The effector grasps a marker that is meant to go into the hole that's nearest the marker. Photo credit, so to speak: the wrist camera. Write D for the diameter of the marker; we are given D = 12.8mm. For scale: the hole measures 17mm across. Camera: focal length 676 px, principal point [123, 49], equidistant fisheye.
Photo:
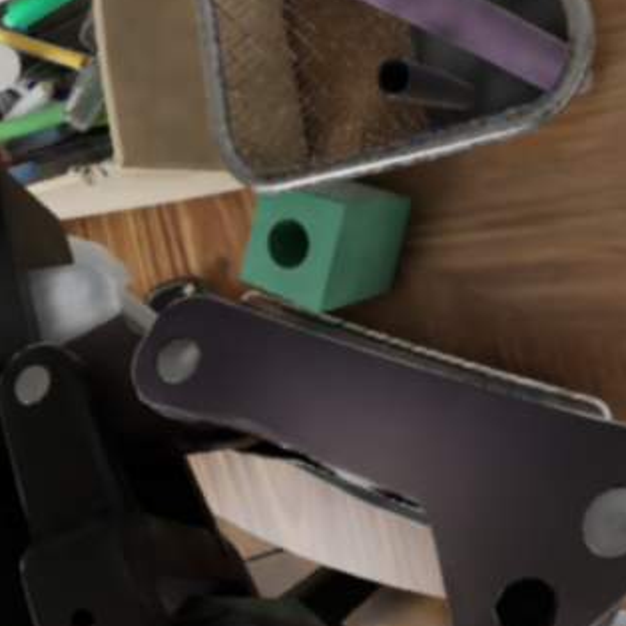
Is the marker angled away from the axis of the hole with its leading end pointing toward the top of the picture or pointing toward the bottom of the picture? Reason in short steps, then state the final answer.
Leading end at [127, 280]
10 mm back along its center line: [113, 276]
If it were straight, that would be at [97, 283]
The difference has a component of 5.5 px toward the top of the picture
At about 3.97 px/mm, that's 5.5 / 3.97 = 1.4 mm
Its tail end leans asin(1.4 / 10) = 8° that way, so its leading end points toward the bottom of the picture
Answer: Down
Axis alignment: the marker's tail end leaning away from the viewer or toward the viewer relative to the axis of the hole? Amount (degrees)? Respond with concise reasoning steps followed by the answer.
If it were straight, the marker would be seen about 49° from end-on
It's seen about 21° from end-on
Its tail end leans 49 - 21 = 28° toward the viewer, so its leading end points away from the viewer
Answer: Toward, 28°
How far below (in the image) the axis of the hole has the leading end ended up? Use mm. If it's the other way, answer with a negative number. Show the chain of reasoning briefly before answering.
Leading end at [127, 280], hole at [287, 243]
Gap along the axis ≈ 71.9 mm
Pushed straight in, it lands at [287, 258]
Its miss has a component of 13.9 px toward the bottom of the picture
Scale that way ≈ 2.94 px/mm
Offset = 13.9 / 2.94 = 4.7 mm
Answer: 4.7
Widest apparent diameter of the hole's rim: 50 px
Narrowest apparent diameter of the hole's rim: 41 px
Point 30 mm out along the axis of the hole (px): [231, 251]
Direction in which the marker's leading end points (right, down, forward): [0.35, 0.40, 0.85]
